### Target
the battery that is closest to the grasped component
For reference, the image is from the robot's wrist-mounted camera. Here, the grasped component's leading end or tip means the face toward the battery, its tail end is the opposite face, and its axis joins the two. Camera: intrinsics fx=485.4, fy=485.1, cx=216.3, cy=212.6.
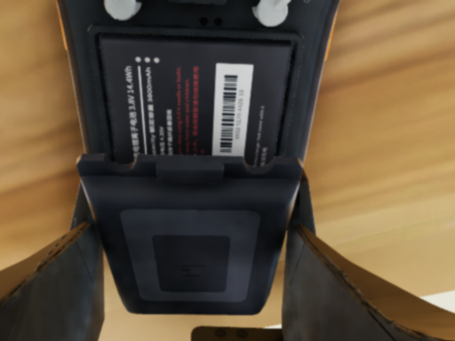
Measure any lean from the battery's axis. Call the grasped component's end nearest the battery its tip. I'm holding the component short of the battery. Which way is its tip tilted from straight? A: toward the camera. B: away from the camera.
A

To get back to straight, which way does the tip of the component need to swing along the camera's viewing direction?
Away from the camera

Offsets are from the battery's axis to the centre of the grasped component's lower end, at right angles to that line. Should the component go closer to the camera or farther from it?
Closer

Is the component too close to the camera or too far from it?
Too far
